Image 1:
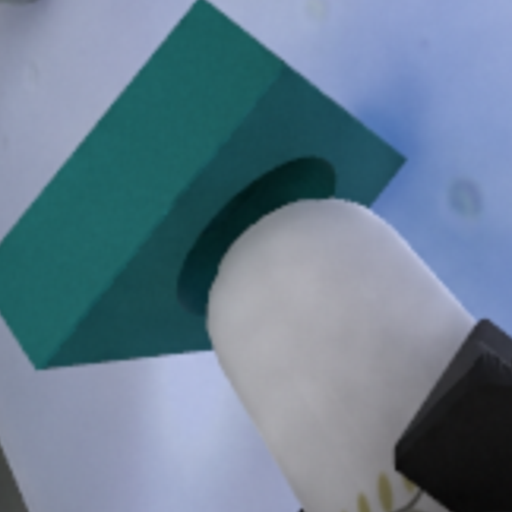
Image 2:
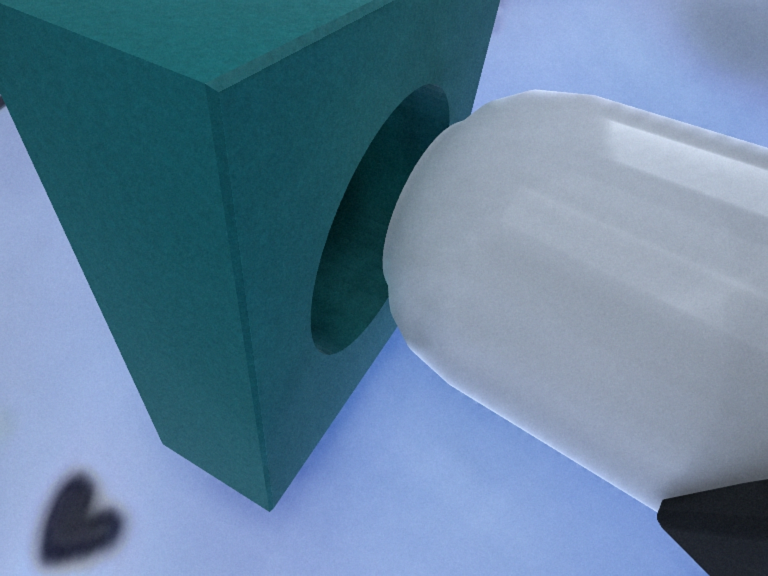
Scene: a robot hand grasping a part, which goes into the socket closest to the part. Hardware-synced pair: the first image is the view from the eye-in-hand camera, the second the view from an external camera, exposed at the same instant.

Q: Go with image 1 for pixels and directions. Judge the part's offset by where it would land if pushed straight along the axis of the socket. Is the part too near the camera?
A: Yes
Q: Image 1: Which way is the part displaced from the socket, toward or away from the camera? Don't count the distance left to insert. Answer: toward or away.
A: toward
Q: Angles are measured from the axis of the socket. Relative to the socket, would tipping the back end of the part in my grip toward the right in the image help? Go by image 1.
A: Yes
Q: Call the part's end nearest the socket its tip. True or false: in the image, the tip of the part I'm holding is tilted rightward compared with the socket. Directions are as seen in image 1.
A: True
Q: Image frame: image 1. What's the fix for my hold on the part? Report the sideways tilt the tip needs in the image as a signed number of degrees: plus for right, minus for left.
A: -8°
